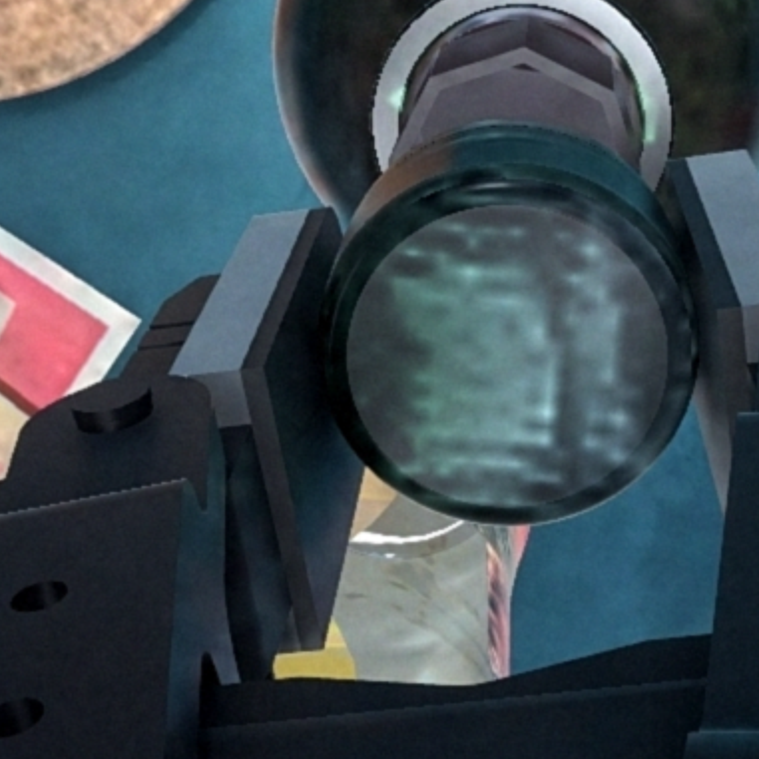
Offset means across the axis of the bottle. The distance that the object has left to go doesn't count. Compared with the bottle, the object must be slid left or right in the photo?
Left
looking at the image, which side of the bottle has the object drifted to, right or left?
right
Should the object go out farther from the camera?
No
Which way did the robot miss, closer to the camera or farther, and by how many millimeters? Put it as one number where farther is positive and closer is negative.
+5 mm
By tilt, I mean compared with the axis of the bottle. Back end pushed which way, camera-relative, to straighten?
Away from the camera.
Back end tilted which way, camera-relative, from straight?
Toward the camera.
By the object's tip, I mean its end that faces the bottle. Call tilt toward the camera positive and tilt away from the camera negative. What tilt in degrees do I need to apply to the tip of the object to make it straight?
+3°
